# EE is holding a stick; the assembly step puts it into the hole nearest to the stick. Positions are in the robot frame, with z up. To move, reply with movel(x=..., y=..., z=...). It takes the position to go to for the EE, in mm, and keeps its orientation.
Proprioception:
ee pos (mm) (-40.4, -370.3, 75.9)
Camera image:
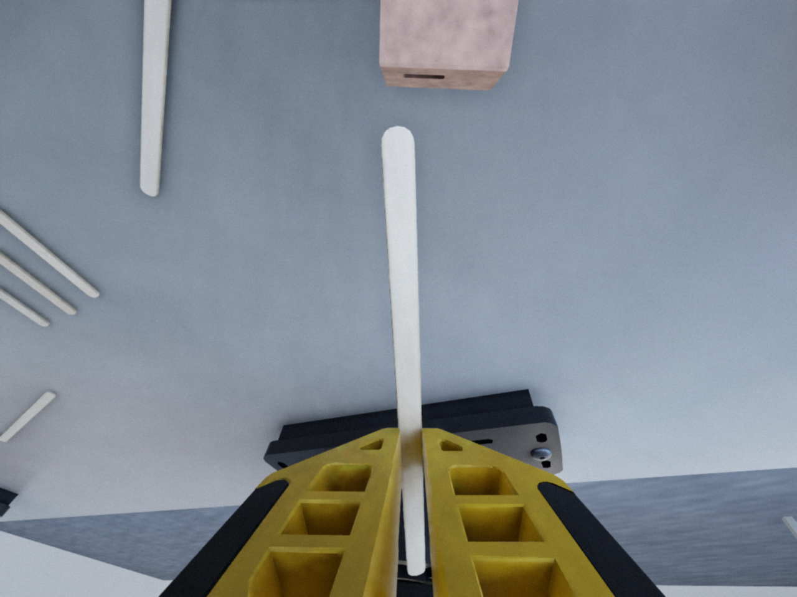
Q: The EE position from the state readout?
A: (-40.4, -370.3, 75.9)
